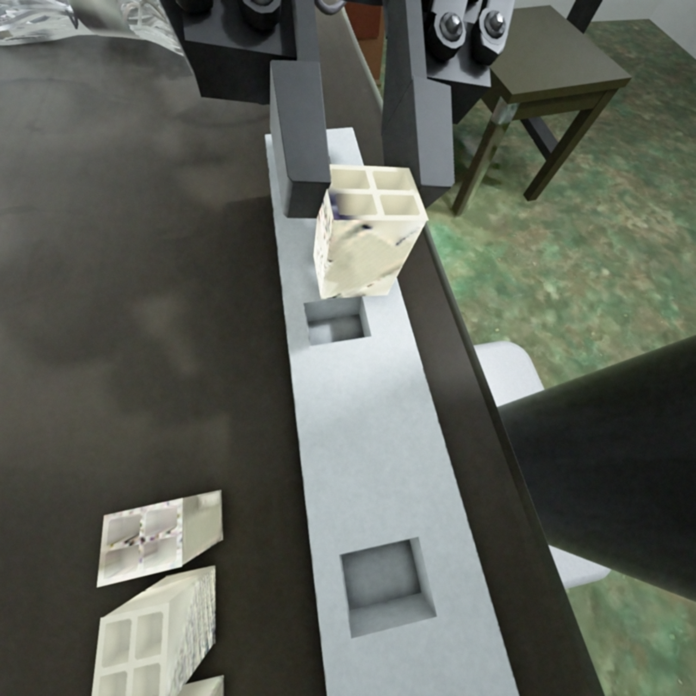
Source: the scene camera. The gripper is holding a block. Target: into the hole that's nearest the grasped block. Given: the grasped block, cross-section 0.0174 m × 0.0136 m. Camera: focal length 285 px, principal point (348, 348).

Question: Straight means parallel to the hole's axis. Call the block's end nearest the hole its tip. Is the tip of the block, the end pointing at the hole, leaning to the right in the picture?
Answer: No
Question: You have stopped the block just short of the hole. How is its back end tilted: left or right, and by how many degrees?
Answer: Right, 8°
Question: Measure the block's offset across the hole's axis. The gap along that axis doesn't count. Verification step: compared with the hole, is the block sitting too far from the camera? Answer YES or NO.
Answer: YES
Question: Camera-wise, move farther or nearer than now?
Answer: Nearer
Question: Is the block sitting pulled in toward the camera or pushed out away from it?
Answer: Pushed out away from the camera, 5.9 mm.
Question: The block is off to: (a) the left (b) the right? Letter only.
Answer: b
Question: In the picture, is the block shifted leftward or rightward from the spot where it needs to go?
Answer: It's shifted rightward.
